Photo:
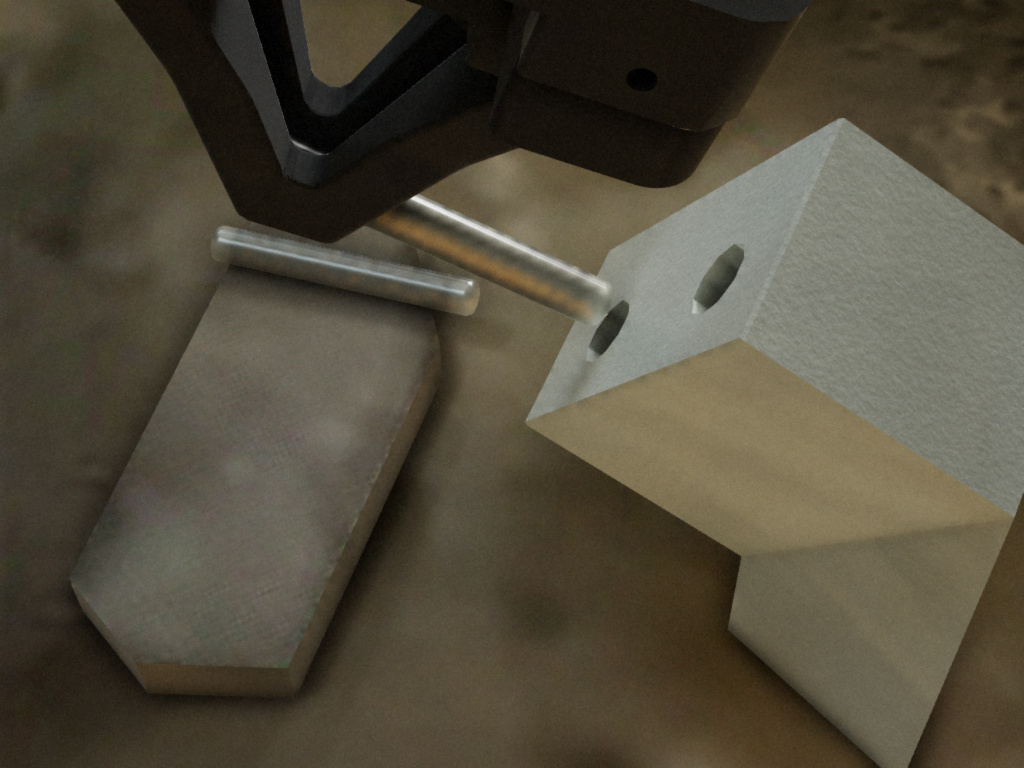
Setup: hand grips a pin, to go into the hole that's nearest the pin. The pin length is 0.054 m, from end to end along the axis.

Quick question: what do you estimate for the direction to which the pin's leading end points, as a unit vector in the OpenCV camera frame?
[0.87, 0.37, 0.33]
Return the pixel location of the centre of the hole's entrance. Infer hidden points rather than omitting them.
[607, 330]
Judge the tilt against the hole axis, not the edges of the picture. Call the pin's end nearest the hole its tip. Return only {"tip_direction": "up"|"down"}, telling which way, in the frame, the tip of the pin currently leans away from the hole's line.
{"tip_direction": "up"}
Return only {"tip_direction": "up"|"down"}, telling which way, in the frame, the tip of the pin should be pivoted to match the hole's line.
{"tip_direction": "down"}
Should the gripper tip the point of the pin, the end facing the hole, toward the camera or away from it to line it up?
Toward the camera
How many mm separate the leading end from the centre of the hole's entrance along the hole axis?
1.9 mm
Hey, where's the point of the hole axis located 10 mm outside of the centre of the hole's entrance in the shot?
[552, 295]
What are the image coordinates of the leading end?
[604, 306]
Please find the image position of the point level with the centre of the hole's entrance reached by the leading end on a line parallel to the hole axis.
[614, 313]
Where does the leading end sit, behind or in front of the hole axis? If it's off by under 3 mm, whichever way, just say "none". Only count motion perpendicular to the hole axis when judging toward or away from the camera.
none
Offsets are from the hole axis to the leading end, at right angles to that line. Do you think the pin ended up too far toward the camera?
No
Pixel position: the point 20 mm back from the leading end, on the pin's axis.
[485, 252]
